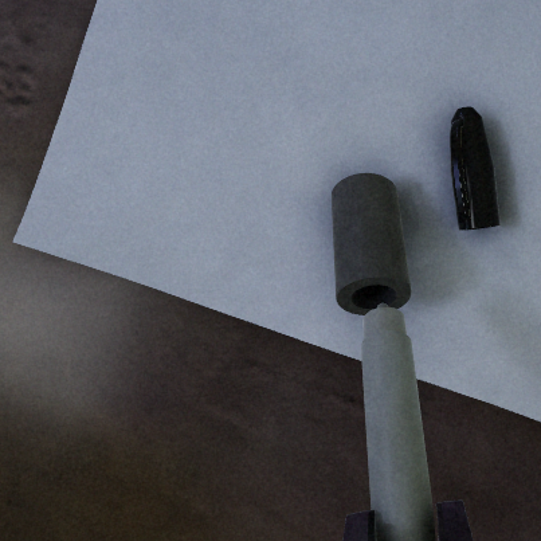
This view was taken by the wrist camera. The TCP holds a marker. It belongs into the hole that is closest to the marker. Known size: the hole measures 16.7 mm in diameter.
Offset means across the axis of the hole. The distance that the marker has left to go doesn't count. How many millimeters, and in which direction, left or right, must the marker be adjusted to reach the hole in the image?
2.7 mm, left
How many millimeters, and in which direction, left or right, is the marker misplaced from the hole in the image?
2.7 mm, right
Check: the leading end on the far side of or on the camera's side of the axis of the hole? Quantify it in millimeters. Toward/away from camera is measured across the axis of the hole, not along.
Camera's side, 10.6 mm
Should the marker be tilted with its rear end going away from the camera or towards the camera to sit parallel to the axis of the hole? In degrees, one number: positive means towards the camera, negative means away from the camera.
-8
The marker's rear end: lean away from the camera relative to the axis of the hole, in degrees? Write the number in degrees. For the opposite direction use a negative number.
-8
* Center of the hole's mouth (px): [374, 297]
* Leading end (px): [382, 304]
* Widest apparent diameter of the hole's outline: 46 px
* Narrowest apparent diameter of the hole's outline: 23 px
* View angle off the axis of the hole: 59°
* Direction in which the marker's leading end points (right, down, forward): [-0.10, -0.74, 0.67]
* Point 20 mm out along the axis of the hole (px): [378, 348]
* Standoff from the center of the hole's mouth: 9.2 mm
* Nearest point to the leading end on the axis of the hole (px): [376, 320]
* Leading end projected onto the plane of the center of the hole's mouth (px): [380, 281]
